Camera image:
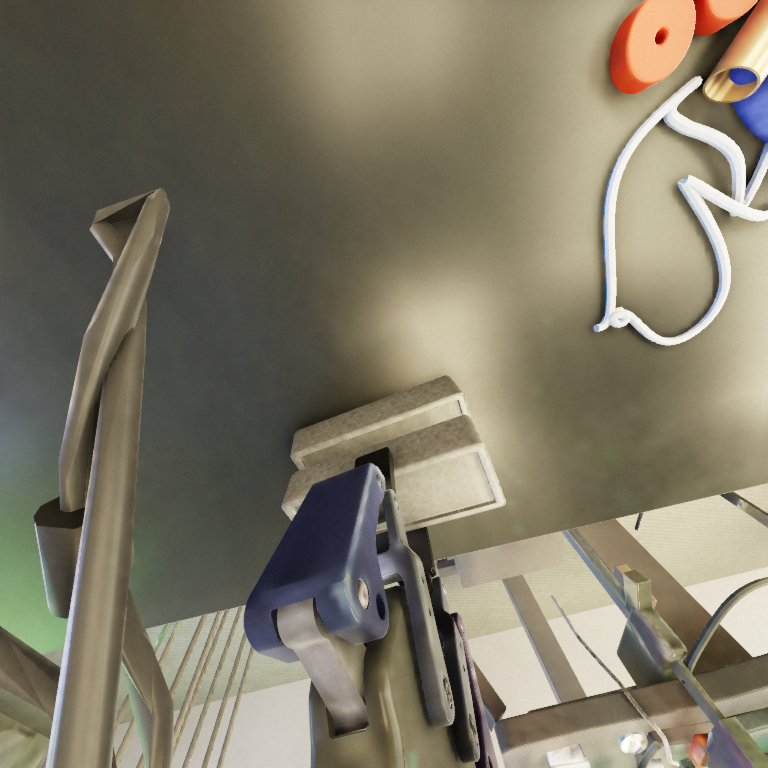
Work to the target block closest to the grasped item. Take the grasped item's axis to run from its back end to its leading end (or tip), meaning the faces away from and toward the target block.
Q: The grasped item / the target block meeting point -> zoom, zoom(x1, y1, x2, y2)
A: zoom(230, 280, 550, 600)
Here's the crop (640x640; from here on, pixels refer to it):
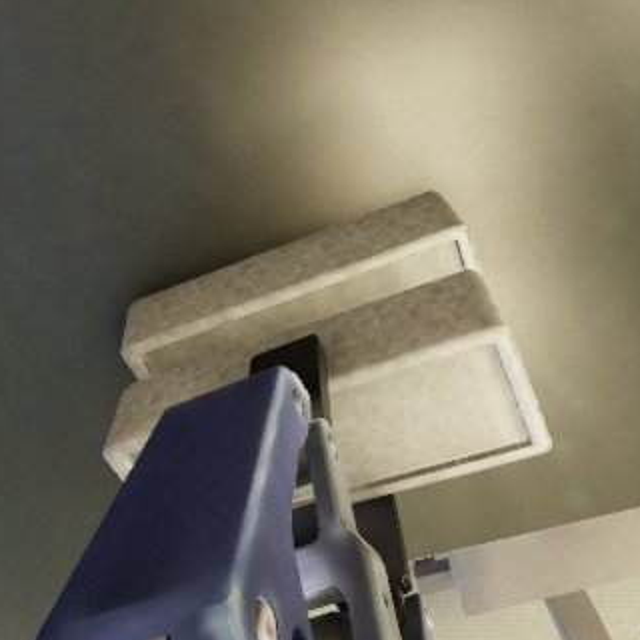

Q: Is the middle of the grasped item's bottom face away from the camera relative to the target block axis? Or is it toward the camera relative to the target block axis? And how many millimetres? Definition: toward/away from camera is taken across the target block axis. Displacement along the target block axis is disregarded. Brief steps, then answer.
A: Leading end at (317, 380), target block at (313, 341)
Gap along the axis ≈ 11.2 mm
Pushed straight on, it lands at (313, 358)
Its miss has a component of 16.9 px away from the camera
Scale that way ≈ 2.27 px/mm
Offset = 16.9 / 2.27 = 7.4 mm
Final answer: away, 7.4 mm

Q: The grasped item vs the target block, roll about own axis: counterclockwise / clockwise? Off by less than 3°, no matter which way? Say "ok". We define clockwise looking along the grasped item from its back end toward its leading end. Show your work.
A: Across its leading end, its midline runs from (160, 429) to (496, 323)
Matched to the target block, that would run from (155, 421) to (499, 333)
So it's rolled about 4° counterclockwise
Final answer: counterclockwise

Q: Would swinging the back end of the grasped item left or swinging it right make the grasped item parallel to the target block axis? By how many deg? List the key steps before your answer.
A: Leading end at (317, 380)
10 mm back along its center line: (316, 401)
If it were straight, that would be at (320, 401)
The difference has a component of 4.5 px left
At about 3.1 px/mm, that's 4.5 / 3.1 = 1.5 mm
Its back end leans asin(1.5 / 10) = 9° that way, so its leading end points right
Final answer: right, 9°

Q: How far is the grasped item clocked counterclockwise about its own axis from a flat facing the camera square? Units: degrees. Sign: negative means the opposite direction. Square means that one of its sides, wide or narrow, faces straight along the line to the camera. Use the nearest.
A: 26
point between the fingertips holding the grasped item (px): (325, 413)
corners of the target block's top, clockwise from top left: (116, 350), (469, 220), (499, 332), (178, 446)
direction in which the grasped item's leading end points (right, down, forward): [0.05, -0.41, 0.91]
